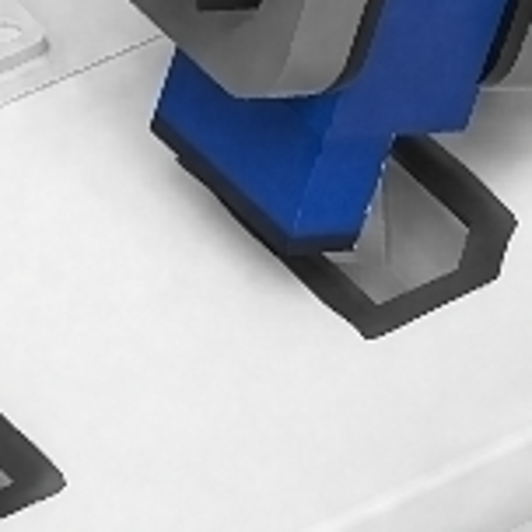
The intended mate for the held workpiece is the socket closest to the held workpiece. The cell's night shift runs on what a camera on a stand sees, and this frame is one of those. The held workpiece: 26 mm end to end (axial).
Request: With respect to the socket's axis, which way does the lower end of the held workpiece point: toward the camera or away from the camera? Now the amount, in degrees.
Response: toward, 12°

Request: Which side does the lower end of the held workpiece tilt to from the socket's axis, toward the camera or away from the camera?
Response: toward

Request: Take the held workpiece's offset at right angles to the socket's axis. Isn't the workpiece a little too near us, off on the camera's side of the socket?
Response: Yes

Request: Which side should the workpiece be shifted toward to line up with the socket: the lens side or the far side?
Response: the far side

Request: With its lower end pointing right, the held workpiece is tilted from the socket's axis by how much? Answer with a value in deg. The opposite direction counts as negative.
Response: -20

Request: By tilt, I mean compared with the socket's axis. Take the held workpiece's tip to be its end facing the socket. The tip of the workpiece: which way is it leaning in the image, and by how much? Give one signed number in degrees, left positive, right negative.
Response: 20°
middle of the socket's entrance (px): (364, 207)
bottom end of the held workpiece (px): (262, 188)
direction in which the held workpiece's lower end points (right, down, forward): [-0.28, 0.87, 0.39]
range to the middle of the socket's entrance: 60.5 cm
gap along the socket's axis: 5 mm
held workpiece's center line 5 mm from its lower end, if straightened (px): (259, 130)
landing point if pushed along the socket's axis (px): (265, 248)
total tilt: 23°
